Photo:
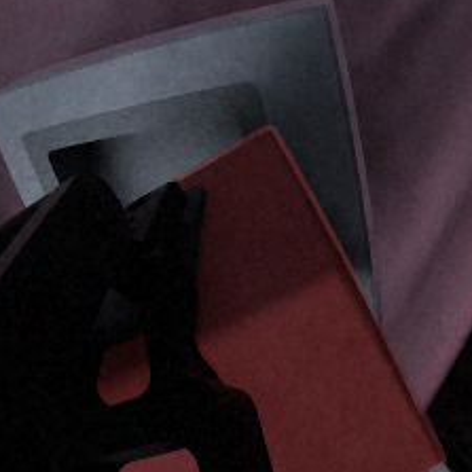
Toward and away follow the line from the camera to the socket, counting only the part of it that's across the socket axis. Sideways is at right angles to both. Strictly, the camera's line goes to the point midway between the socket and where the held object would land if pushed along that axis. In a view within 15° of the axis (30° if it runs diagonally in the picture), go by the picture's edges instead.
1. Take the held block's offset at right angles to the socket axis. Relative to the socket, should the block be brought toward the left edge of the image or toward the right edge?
It should be brought toward the left edge.

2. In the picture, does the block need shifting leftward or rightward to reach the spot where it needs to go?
It needs shifting leftward.

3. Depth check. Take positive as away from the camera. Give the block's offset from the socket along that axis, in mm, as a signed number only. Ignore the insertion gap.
-10.8

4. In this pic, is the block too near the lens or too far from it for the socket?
Too near

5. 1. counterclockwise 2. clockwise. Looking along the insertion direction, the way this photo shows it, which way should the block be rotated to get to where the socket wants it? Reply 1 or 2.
2

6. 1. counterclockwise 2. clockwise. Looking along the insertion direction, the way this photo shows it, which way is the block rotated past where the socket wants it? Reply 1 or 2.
1

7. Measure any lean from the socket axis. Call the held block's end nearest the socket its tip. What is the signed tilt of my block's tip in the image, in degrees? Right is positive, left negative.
-15°

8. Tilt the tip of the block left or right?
Right

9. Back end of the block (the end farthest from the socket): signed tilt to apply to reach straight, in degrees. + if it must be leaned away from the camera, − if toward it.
11°

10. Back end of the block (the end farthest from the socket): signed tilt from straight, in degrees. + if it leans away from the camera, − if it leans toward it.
-11°
